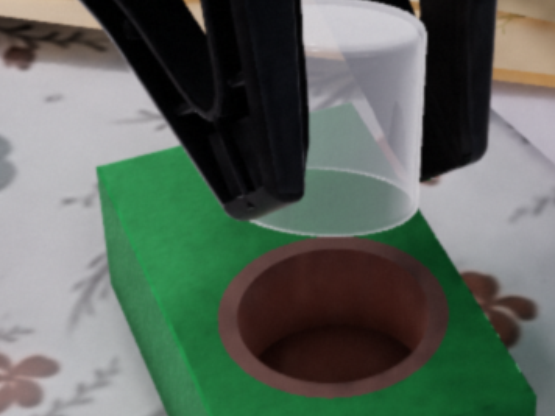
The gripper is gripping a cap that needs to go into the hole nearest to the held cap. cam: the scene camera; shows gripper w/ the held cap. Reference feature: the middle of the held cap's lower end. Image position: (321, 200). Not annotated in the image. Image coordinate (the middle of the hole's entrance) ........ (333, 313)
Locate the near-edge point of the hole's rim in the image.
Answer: (336, 383)
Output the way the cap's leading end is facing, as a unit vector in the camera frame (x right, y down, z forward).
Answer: [-0.07, 0.95, 0.31]
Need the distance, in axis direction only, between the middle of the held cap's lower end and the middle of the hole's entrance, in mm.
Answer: 19 mm
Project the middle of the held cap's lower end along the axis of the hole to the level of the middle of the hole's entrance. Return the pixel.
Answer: (325, 304)
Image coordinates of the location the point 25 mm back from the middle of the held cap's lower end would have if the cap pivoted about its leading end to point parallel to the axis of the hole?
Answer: (316, 52)
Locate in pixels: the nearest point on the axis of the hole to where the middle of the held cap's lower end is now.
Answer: (329, 209)
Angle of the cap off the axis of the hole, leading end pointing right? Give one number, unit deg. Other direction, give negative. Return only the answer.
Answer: -5
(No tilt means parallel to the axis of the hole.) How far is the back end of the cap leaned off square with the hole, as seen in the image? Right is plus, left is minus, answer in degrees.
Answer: 5°
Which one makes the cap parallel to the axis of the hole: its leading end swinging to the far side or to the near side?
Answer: far side
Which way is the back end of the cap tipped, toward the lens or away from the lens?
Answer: Away from the lens
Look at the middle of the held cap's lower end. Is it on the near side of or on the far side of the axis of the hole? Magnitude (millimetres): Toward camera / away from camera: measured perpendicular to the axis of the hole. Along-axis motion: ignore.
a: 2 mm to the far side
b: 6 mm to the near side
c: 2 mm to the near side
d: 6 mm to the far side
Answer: a
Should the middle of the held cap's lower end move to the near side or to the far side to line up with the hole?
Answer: near side
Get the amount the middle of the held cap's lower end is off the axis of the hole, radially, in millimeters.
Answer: 2 mm
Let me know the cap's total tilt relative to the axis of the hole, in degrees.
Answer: 20 degrees
